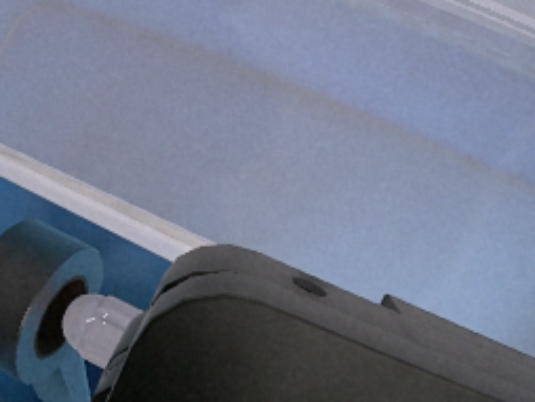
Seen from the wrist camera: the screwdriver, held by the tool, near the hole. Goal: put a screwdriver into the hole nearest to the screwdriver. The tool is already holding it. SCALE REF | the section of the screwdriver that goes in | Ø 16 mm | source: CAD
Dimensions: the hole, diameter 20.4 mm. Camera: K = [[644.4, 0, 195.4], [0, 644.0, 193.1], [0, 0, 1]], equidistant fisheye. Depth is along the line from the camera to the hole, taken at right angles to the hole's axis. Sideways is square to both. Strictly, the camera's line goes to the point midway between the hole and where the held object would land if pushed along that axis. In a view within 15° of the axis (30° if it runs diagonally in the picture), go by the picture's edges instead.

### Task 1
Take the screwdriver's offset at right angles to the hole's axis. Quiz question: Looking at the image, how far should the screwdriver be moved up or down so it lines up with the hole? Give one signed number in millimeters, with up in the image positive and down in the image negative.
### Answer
-2 mm
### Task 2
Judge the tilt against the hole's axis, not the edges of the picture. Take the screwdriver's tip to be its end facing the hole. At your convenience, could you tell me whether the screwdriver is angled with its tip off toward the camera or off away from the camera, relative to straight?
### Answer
Toward
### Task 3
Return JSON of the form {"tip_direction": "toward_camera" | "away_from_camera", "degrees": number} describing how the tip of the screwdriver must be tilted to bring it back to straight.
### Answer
{"tip_direction": "away_from_camera", "degrees": 10}
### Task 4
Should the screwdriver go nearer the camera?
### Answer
No
